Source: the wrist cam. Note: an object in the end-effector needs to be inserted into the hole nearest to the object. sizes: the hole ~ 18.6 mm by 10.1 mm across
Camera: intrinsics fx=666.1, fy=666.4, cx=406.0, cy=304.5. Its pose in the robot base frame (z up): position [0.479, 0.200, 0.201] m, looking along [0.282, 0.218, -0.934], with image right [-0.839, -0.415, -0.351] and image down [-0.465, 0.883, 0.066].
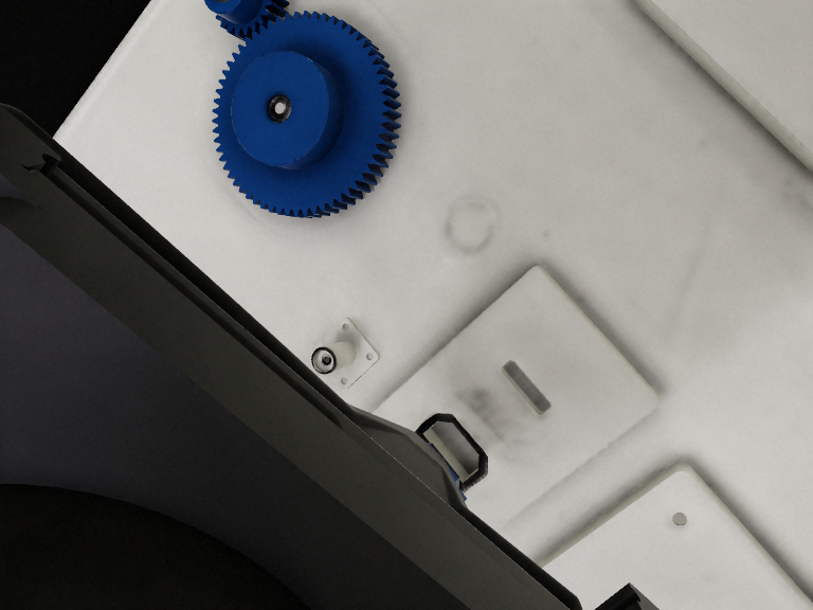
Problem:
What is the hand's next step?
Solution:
Swing the object's tail end 4° left and 5° down in the image, pivoting on its leading end. Move the object 0.6 mm left. Then guide it straight in.

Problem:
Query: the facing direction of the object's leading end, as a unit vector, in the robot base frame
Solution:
[0.02, 0.10, -0.99]

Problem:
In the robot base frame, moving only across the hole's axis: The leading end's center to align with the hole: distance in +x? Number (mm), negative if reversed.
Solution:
0.6

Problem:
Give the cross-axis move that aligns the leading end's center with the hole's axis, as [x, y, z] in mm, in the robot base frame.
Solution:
[0.6, 0.1, 0.0]

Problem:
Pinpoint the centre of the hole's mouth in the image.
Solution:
(453, 448)

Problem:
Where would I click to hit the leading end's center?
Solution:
(433, 470)

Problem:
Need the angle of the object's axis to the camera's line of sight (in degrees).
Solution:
19°

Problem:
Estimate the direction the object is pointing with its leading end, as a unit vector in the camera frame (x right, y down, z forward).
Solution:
[0.29, 0.02, 0.96]

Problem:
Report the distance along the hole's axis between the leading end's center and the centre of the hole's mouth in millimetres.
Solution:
20.7 mm

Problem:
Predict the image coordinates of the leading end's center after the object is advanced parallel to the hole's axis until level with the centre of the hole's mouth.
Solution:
(455, 449)

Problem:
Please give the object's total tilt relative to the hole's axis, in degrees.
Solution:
6°

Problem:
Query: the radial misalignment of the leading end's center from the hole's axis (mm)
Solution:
0.6 mm
